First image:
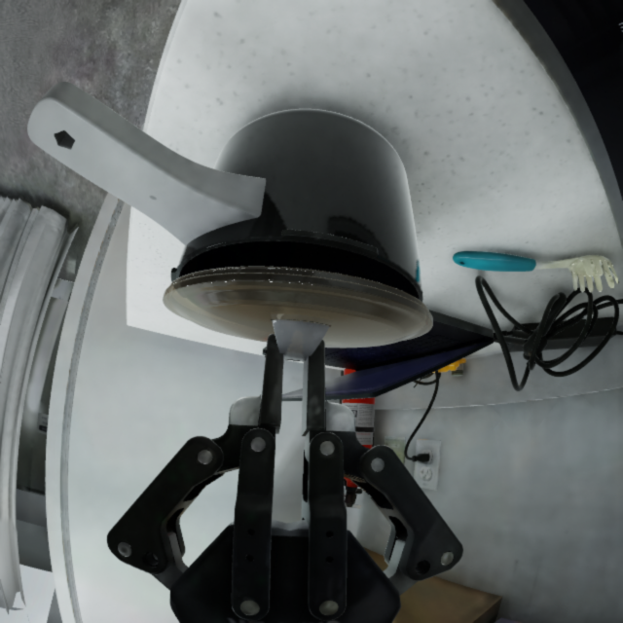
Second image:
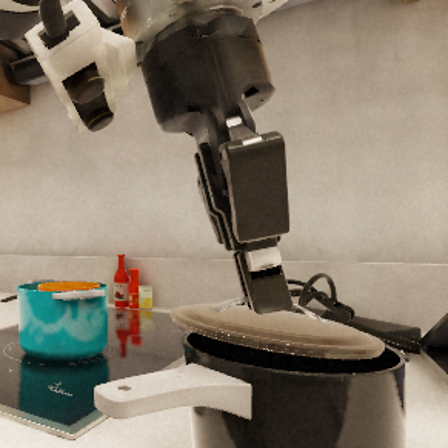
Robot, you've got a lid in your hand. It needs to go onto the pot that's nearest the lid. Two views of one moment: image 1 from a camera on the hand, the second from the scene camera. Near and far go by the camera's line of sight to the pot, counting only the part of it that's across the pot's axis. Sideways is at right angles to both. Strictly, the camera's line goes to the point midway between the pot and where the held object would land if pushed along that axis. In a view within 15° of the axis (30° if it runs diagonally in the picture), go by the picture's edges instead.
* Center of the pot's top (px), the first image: (297, 304)
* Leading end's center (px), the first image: (297, 313)
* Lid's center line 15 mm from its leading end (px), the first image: (294, 348)
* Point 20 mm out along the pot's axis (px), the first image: (293, 346)
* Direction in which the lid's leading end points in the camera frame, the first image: [0.08, -0.97, 0.23]
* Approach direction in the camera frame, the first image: [0.08, -0.94, 0.33]
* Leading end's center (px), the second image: (266, 331)
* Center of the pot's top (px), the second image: (282, 344)
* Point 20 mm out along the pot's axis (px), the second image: (280, 310)
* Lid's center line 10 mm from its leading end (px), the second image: (267, 314)
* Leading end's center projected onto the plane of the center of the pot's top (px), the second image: (267, 343)
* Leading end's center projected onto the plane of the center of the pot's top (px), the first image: (299, 297)

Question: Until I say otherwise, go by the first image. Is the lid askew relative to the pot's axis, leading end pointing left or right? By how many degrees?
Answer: 0 deg

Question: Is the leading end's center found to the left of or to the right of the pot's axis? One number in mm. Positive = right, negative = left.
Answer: 0.4

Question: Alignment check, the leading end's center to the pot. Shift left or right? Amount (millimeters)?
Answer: Left, 0.4 mm

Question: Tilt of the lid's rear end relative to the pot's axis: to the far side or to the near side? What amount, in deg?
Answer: Far side, 6 deg

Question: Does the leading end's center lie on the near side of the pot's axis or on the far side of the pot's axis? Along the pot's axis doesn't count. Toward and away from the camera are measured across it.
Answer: Near side

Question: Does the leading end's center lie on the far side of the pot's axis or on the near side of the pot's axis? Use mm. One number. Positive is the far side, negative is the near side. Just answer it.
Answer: -8.6
